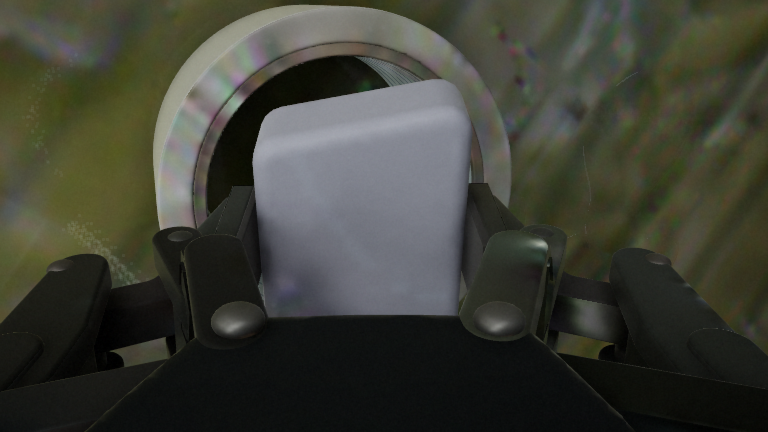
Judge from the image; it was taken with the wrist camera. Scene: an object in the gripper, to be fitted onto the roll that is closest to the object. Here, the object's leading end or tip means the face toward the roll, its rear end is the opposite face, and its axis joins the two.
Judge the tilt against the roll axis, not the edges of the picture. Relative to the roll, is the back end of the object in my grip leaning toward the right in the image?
No

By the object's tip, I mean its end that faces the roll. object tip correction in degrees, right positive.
-15

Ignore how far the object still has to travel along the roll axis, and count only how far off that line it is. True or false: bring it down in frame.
False

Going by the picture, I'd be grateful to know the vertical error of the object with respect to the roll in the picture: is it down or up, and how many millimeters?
Down, 0.6 mm

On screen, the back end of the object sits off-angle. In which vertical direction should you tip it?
Up

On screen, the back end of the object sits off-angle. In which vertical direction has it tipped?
Down
